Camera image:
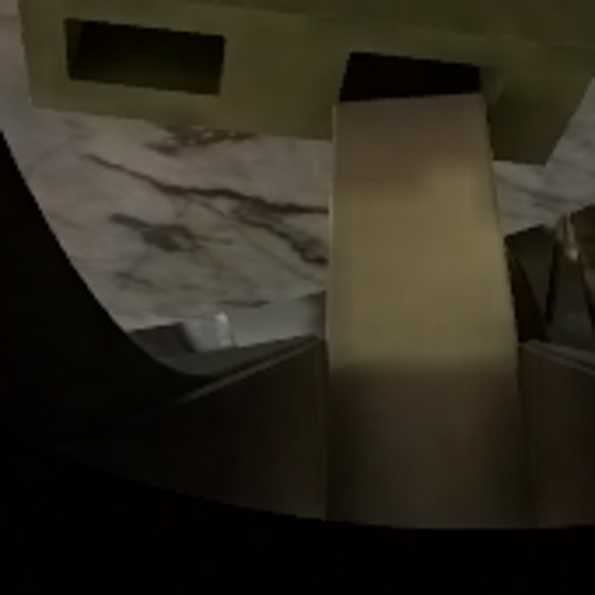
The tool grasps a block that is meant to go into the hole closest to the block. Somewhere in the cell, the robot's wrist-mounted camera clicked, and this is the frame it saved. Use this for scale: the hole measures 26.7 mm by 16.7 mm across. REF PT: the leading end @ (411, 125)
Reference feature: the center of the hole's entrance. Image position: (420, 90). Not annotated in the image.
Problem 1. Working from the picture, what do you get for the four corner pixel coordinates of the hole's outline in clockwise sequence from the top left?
(350, 50), (511, 69), (486, 127), (335, 109)
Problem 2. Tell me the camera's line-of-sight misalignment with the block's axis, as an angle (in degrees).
50 degrees
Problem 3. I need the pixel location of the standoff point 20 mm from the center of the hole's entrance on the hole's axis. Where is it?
(428, 198)
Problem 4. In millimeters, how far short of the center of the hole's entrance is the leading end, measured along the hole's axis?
2.5 mm
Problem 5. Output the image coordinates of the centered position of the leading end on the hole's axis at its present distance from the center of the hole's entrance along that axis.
(421, 102)
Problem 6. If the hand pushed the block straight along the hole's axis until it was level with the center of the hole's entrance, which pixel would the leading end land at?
(411, 113)
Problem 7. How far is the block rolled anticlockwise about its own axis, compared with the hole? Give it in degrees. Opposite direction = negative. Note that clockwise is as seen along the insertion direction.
17
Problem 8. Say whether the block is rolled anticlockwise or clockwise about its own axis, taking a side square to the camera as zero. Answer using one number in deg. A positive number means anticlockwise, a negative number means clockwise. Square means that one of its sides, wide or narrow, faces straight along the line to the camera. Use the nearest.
4
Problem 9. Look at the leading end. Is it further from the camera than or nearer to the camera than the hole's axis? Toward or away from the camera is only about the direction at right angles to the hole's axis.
Further
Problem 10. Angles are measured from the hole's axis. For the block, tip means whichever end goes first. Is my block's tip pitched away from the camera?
Yes.
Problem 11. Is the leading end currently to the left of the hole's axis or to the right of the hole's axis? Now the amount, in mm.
Left, 1.9 mm
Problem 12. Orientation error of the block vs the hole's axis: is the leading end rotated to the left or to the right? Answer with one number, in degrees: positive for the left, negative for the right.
0
